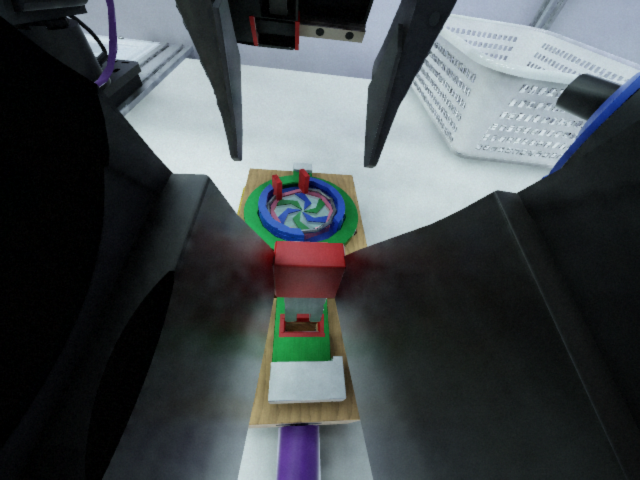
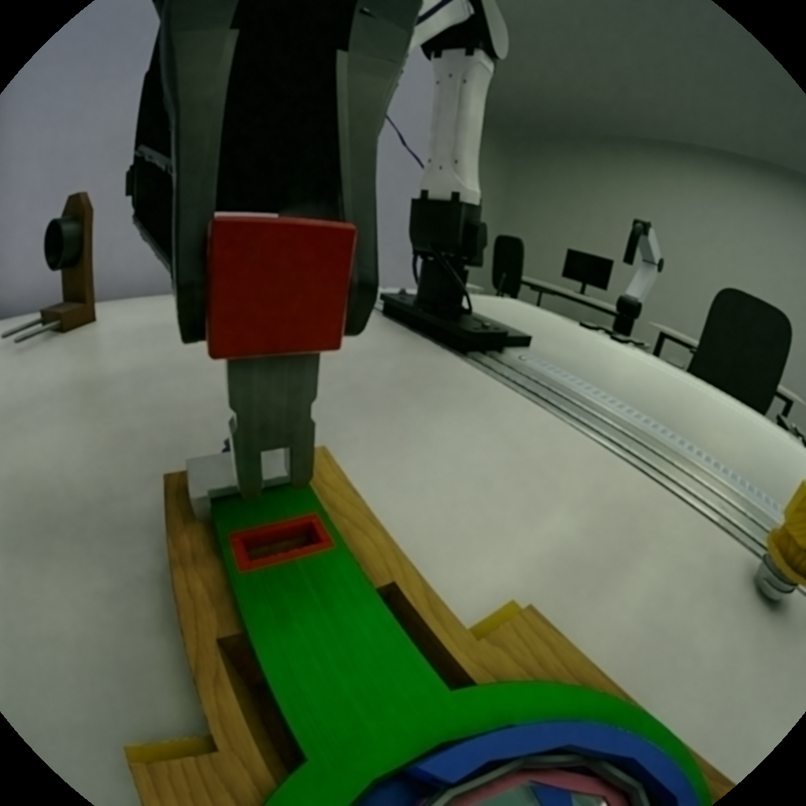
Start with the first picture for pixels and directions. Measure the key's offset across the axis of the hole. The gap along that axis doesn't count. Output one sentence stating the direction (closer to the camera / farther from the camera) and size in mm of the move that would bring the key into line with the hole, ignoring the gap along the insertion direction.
Move it 2 mm farther from the camera.
